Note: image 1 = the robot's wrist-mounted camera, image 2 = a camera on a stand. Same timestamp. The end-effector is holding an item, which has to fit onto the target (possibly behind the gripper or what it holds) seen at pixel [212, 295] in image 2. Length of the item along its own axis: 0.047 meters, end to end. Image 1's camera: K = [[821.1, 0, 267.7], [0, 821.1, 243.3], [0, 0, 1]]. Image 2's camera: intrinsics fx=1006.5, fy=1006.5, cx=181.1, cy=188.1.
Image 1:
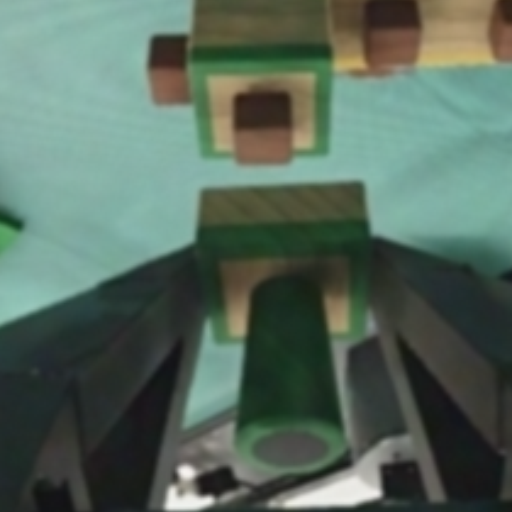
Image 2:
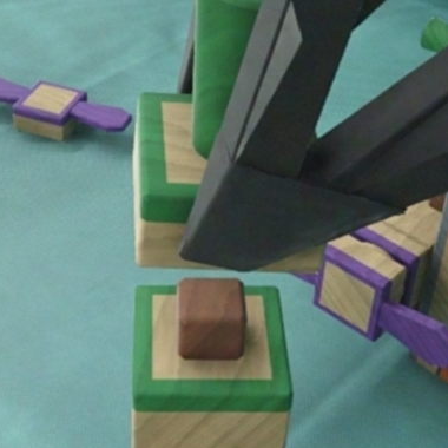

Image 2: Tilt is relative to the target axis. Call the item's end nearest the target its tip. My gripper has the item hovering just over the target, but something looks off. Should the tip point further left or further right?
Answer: Further right.
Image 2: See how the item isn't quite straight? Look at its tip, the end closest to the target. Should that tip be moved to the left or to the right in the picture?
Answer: Right
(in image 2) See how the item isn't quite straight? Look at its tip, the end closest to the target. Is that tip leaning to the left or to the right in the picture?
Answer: Left
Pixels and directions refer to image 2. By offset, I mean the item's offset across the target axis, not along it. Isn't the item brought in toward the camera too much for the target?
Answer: Yes
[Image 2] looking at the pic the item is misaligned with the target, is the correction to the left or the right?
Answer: to the left
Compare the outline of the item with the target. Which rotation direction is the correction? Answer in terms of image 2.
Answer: Clockwise
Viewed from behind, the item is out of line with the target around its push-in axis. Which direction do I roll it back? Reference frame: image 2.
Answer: Clockwise
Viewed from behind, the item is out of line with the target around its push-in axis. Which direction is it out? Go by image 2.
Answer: Counterclockwise
